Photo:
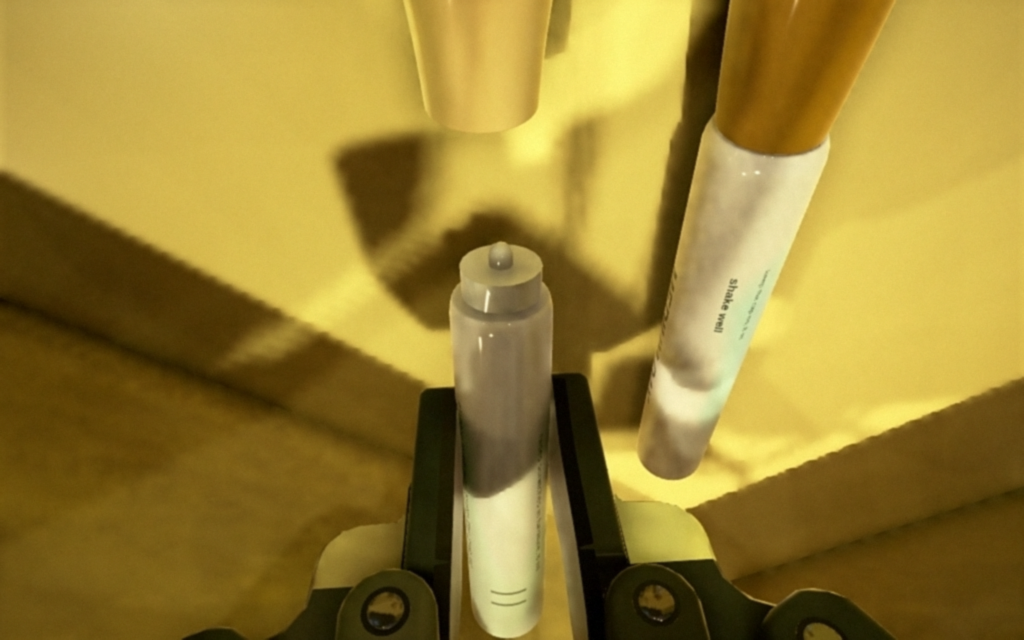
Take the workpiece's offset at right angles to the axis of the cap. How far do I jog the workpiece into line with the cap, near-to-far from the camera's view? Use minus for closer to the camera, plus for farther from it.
+5.4 mm
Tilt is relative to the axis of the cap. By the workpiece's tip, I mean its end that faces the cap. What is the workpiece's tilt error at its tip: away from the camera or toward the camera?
The tip is off by 13° away from the camera.
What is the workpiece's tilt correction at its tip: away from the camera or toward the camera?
The tip needs 13° toward the camera.
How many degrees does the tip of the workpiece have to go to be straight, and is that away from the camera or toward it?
13°, toward the camera
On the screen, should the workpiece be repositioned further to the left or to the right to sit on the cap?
It should be repositioned further to the left.
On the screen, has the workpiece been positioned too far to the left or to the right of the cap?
It has been positioned too far to the right.
